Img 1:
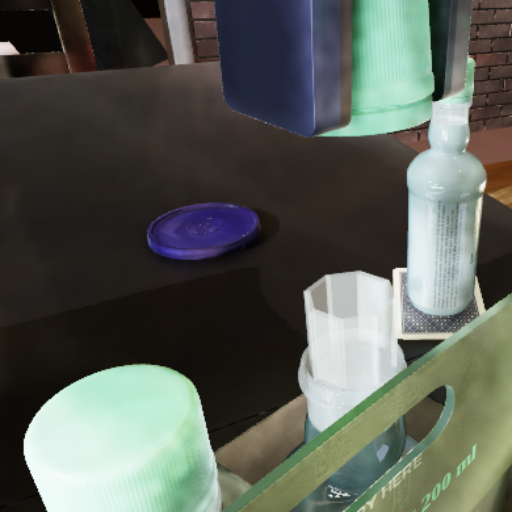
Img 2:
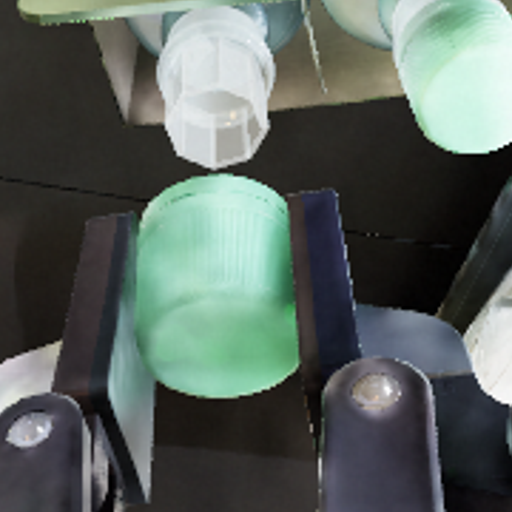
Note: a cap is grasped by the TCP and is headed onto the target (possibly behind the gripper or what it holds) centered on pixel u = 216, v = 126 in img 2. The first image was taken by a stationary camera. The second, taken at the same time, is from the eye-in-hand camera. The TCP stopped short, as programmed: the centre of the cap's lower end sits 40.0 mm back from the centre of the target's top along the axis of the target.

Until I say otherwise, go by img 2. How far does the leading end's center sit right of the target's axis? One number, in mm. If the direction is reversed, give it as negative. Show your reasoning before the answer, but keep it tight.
Leading end at [217, 232], target at [216, 126]
Gap along the axis ≈ 40.0 mm
Pushed straight on, it lands at [215, 102]
Its miss has a component of 0.7 px left
Scale that way ≈ 5.1 px/mm
Offset = 0.7 / 5.1 = 0.1 mm
Answer: -0.1
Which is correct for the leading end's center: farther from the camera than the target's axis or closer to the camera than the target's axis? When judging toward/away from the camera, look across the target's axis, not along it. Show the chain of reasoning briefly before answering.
Img 2: leading end at [217, 232], target at [216, 126]
Img 1: leading end at [362, 118], target at [350, 295]
Let g be the gap along the axis, d the offset away from img 2's camera, and s the offset to the right in img 2
s ≈ -0.1 mm
In img 2 it looks 16.8 mm out along the axis: 0.54 g + 0.84 d = 16.8
In img 1 it looks 31.0 mm out along the axis: 0.84 g + 0.45 d - 0.32 s = 31.0
Solving: g = 39.9 mm, d = -5.6 mm
Answer: closer
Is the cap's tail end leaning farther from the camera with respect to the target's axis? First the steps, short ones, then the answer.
Leading end at [217, 232]
20 mm back along its center line: [221, 333]
If it were straight, that would be at [219, 323]
The difference has a component of 10.9 px farther from the camera
At about 5.13 px/mm, that's 10.9 / 5.13 = 2.1 mm
Its tail end leans asin(2.1 / 20) = 6° that way, so its leading end points closer to the camera
Answer: yes
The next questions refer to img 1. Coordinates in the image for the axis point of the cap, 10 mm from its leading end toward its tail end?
[356, 59]
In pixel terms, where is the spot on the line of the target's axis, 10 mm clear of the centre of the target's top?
[348, 255]
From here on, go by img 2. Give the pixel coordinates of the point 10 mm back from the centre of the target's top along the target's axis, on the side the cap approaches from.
[217, 155]
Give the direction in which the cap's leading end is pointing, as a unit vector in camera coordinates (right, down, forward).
[-0.03, -0.64, 0.77]
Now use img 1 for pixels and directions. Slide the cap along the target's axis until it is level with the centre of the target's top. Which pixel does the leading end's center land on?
[366, 305]
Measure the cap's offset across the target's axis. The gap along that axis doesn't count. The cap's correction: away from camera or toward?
Away from the camera.
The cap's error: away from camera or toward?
Toward the camera.
